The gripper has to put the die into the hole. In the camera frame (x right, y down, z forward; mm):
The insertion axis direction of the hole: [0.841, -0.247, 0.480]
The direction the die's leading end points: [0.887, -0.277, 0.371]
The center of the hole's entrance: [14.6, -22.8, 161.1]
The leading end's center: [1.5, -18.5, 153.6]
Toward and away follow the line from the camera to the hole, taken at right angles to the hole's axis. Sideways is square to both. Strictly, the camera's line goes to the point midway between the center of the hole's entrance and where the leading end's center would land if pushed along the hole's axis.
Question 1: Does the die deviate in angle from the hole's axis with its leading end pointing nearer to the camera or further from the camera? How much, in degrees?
Nearer, 7°

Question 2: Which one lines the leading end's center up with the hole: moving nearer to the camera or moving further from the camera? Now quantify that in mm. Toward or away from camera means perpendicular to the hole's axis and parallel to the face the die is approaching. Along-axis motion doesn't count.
0 mm

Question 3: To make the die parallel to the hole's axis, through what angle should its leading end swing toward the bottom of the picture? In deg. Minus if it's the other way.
2

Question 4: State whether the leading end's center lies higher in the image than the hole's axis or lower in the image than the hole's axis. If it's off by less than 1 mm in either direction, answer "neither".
neither
